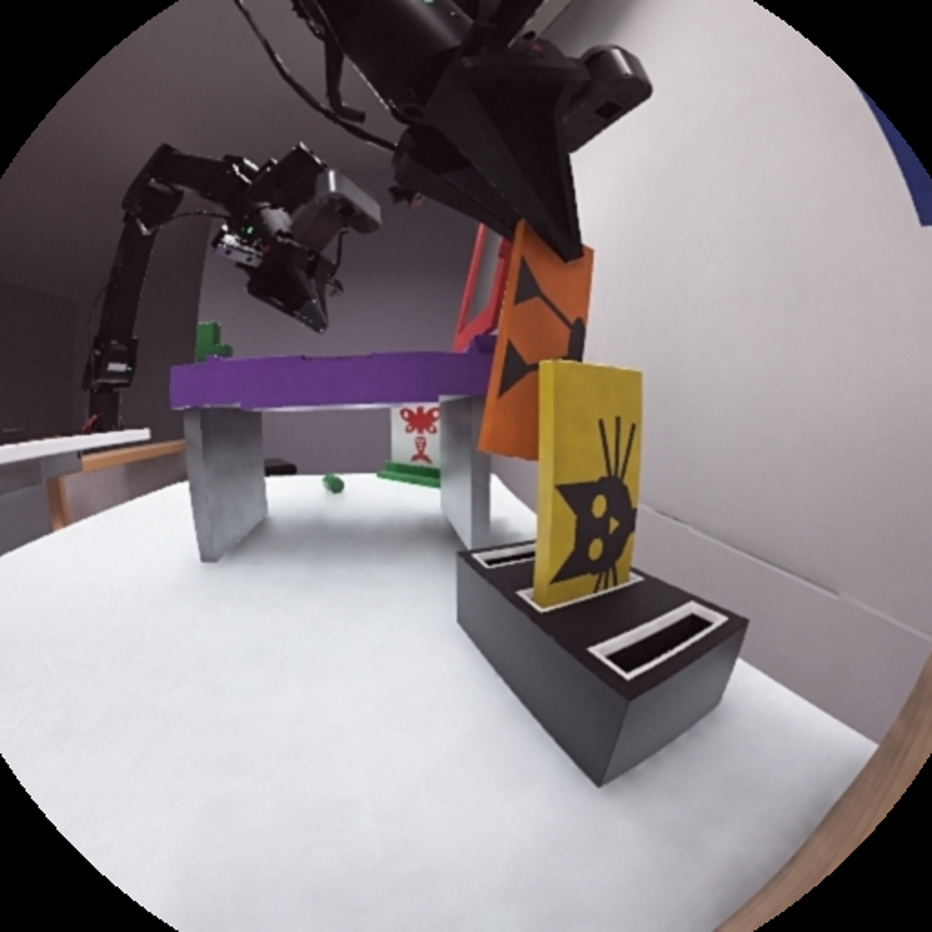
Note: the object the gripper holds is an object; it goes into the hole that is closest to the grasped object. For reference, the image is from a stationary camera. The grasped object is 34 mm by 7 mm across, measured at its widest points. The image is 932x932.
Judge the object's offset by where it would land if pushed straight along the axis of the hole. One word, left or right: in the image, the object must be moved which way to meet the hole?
right
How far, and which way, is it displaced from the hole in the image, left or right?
3 mm left
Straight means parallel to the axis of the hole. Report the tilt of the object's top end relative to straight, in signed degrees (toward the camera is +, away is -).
-7°
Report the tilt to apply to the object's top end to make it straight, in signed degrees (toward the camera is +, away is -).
+7°
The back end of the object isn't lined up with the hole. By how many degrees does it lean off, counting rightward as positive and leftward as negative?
+9°
